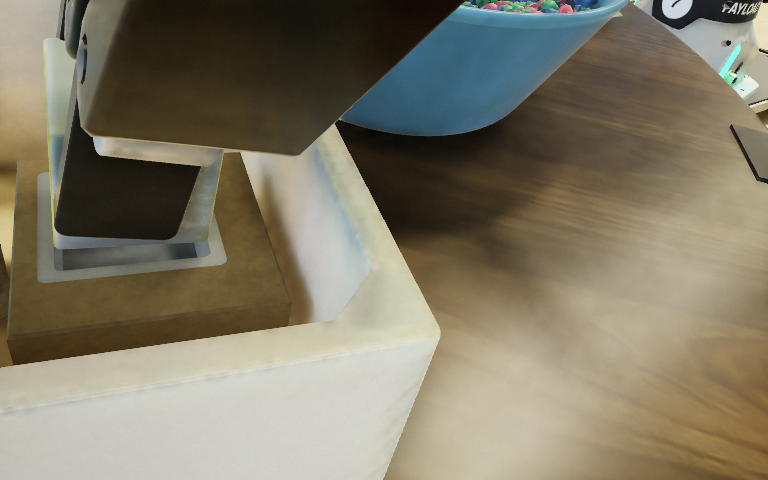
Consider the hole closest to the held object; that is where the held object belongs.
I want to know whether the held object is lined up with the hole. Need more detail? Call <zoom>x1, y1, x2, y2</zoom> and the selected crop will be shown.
<zoom>0, 60, 320, 380</zoom>
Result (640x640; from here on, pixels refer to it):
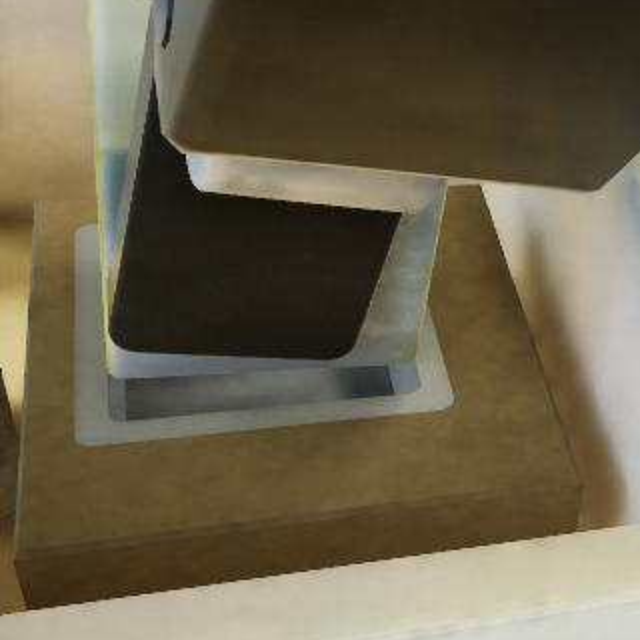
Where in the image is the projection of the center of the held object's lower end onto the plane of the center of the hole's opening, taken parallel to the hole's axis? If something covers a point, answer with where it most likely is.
(258, 311)
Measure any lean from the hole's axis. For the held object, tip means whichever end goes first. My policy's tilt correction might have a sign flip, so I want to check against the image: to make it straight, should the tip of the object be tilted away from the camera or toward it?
The tip should be tilted toward the camera.
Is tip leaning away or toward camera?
away
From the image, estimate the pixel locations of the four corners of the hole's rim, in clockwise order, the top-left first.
(105, 239), (382, 225), (423, 392), (105, 423)
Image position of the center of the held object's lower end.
(255, 273)
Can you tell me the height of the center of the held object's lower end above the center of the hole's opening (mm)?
5 mm
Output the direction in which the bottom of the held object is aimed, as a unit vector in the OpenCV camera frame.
[-0.29, 0.66, 0.69]
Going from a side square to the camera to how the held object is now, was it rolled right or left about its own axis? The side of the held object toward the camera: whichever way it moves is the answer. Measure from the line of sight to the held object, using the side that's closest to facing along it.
Right
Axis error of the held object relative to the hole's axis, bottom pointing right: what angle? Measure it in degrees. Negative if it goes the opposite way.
-4
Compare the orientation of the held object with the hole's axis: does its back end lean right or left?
Right
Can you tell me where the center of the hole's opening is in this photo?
(259, 313)
